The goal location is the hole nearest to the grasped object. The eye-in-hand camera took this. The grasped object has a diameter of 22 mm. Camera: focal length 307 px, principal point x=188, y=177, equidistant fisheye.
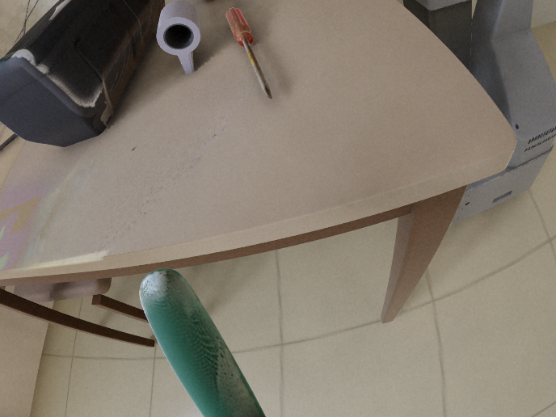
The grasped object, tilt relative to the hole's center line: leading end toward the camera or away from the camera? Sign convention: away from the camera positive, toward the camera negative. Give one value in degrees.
3

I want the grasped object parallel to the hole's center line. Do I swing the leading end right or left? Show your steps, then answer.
Leading end at x=154, y=272
50 mm back along its center line: x=215, y=380
If it were straight, that would be at x=150, y=395
The difference has a component of 65.0 px right
At about 2.79 px/mm, that's 65.0 / 2.79 = 23.3 mm
Its back end leans asin(23.3 / 50) = 28° that way, so its leading end points left
So: Right

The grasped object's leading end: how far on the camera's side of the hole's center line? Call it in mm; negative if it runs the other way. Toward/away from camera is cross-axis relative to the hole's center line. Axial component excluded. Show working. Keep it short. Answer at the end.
Leading end at x=154, y=272, hole at x=178, y=36
Gap along the axis ≈ 220.9 mm
Pushed straight in, it lands at x=171, y=30
Its miss has a component of 5.5 px toward the camera
Scale that way ≈ 0.95 px/mm
Offset = 5.5 / 0.95 = 5.8 mm
So: 5.8

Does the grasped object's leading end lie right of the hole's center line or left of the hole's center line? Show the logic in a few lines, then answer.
Leading end at x=154, y=272, hole at x=178, y=36
Gap along the axis ≈ 220.9 mm
Pushed straight in, it lands at x=171, y=30
Its miss has a component of 7.6 px left
Scale that way ≈ 1.09 px/mm
Offset = 7.6 / 1.09 = 7.0 mm
So: Left
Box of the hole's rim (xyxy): [164, 25, 192, 48]
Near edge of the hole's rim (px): x=179, y=24
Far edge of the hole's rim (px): x=177, y=48
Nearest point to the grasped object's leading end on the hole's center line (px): x=170, y=277
